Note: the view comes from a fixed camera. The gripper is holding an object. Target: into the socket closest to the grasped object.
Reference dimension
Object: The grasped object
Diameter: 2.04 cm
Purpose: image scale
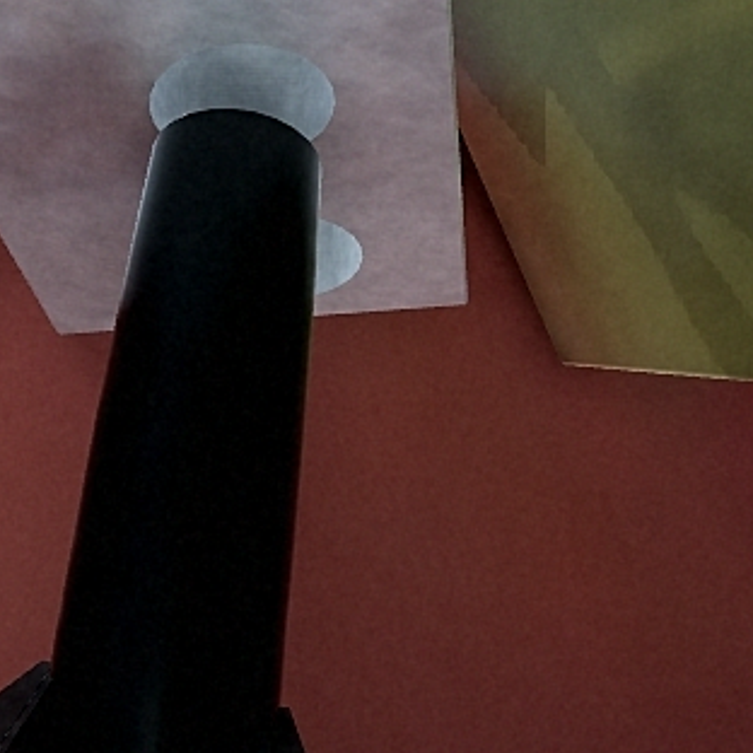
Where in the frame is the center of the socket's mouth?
[241, 106]
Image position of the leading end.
[236, 155]
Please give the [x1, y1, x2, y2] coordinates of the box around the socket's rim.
[149, 43, 335, 161]
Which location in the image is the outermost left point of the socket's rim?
[149, 108]
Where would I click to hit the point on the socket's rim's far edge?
[242, 161]
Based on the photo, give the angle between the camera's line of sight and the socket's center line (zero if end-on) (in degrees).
50.3
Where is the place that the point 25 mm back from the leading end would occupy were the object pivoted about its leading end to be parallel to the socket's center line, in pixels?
[241, 349]
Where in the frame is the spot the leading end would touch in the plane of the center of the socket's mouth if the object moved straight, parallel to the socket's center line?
[235, 122]
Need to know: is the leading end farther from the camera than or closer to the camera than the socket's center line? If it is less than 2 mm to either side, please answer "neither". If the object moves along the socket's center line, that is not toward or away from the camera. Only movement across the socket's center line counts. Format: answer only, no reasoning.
Farther
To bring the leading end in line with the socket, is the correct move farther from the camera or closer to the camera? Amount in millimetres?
3.0 mm closer
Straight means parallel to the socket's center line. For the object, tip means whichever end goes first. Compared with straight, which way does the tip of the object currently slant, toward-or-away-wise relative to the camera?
Toward the camera
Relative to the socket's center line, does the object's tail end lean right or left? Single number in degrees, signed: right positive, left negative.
-7.4
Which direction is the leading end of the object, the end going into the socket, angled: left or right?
right
